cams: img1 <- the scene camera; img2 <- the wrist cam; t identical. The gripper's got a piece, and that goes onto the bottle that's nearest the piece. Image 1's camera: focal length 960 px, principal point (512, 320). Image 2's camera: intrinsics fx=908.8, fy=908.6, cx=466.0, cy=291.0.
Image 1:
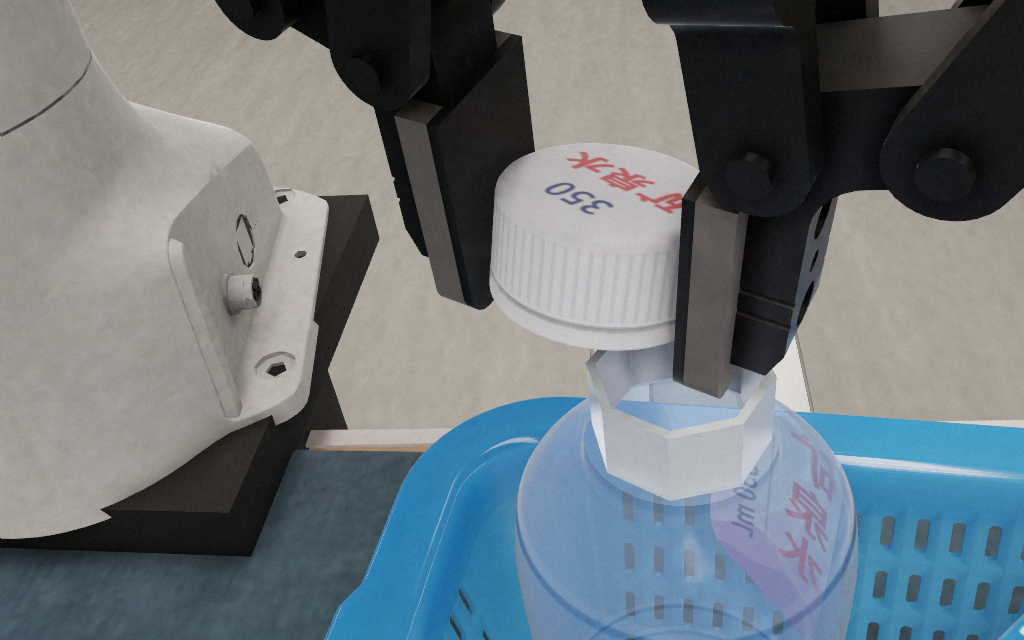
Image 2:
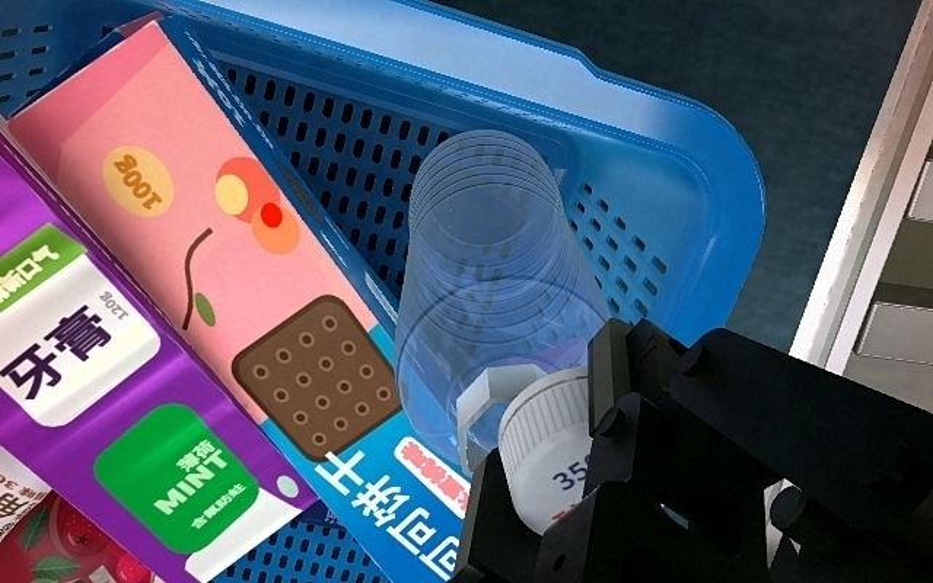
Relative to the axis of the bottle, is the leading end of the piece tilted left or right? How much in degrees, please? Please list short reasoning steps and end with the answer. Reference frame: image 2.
Leading end at (577, 428)
10 mm back along its center line: (588, 463)
If it were straight, that would be at (584, 456)
The difference has a component of 3.4 px right
At about 5.15 px/mm, that's 3.4 / 5.15 = 0.7 mm
Its back end leans asin(0.7 / 10) = 4° that way, so its leading end points left
=> 4 degrees left

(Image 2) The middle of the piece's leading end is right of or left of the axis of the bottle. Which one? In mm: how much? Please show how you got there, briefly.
Leading end at (577, 428), bottle at (518, 446)
Gap along the axis ≈ 8.3 mm
Pushed straight on, it lands at (571, 407)
Its miss has a component of 59.3 px right
Scale that way ≈ 4.66 px/mm
Offset = 59.3 / 4.66 = 12.7 mm
=> 12.7 mm right

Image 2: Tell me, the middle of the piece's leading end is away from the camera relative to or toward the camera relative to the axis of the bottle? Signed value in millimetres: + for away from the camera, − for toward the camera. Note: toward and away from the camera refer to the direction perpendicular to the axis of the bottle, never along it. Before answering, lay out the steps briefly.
Image 2: leading end at (577, 428), bottle at (518, 446)
Image 1: leading end at (599, 288), bottle at (678, 369)
Let g be the gap along the axis, d the offset away from image 2's camera, and s the offset to the right in image 2
s ≈ 12.7 mm
In image 2 it looks -2.0 mm out along the axis: 0.55 g + 0.83 d - 0.05 s = -2.0
In image 1 it looks -11.5 mm across the axis (right is positive): 0.92 d - 0.38 s = -11.5
Solving: g = 8.5 mm, d = -7.3 mm
=> -7.3

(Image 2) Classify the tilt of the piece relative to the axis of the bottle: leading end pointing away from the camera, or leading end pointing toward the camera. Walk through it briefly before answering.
Leading end at (577, 428)
10 mm back along its center line: (588, 463)
If it were straight, that would be at (584, 456)
The difference has a component of 8.4 px away from the camera
At about 4.28 px/mm, that's 8.4 / 4.28 = 2.0 mm
Its back end leans asin(2.0 / 10) = 12° that way, so its leading end points toward the camera
=> toward
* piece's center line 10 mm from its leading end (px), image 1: (605, 229)
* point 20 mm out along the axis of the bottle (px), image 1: (676, 260)
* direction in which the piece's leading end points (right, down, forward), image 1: [-0.05, 0.83, 0.55]
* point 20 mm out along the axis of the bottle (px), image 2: (527, 503)
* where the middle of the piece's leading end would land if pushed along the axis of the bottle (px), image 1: (602, 330)
